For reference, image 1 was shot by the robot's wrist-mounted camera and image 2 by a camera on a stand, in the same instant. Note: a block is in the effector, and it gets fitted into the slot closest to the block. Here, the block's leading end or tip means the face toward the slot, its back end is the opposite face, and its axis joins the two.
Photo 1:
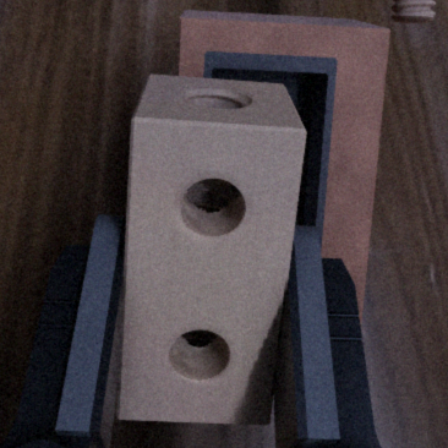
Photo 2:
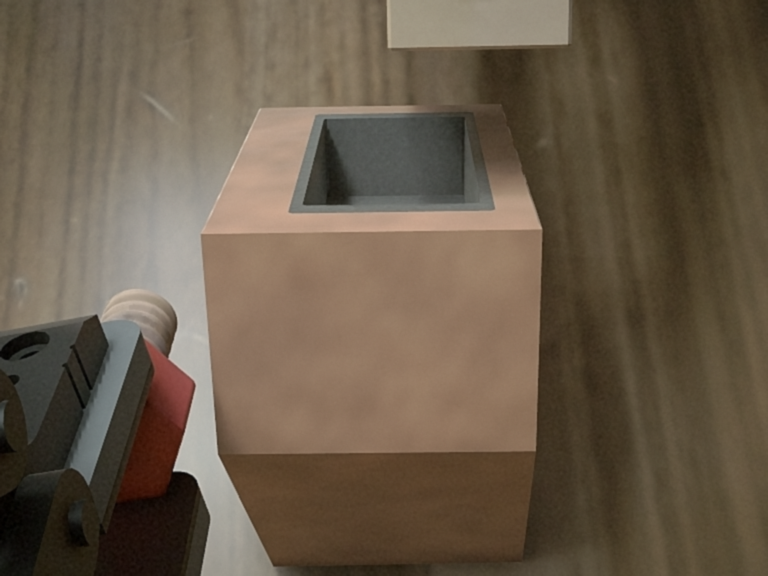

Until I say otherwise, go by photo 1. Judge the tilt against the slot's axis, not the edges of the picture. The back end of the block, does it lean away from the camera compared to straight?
Yes

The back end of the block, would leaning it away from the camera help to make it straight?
No

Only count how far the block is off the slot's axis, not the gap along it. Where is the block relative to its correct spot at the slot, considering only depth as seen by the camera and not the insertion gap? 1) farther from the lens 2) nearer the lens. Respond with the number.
2

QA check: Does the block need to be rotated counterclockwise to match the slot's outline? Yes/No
Yes

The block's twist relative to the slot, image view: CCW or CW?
CW

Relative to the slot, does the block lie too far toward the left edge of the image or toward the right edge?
It lies too far toward the left edge.

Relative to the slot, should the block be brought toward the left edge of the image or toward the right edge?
It should be brought toward the right edge.

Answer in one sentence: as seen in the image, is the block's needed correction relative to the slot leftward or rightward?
Its needed correction is rightward.
